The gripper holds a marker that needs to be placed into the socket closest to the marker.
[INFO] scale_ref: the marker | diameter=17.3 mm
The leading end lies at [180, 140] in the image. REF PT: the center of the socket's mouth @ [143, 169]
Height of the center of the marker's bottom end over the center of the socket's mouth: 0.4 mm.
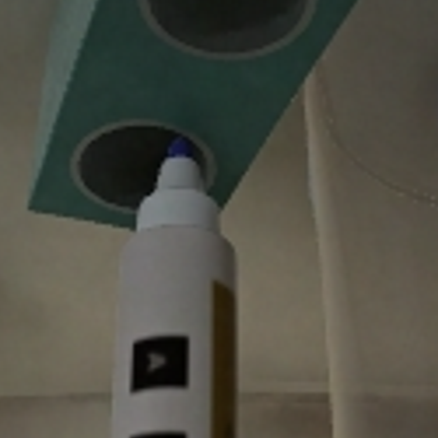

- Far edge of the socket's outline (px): [143, 209]
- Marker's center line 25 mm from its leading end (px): [178, 264]
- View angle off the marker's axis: 49°
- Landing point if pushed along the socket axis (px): [180, 138]
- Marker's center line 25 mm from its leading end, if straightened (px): [180, 258]

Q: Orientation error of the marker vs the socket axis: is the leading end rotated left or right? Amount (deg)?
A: 1° right

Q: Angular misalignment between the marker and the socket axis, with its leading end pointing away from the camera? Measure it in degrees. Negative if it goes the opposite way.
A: -4

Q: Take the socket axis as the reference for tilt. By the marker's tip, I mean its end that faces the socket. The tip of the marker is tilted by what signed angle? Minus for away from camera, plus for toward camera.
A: +4°

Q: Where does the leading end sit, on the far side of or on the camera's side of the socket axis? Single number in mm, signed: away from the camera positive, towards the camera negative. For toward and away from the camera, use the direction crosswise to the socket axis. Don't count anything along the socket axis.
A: -8
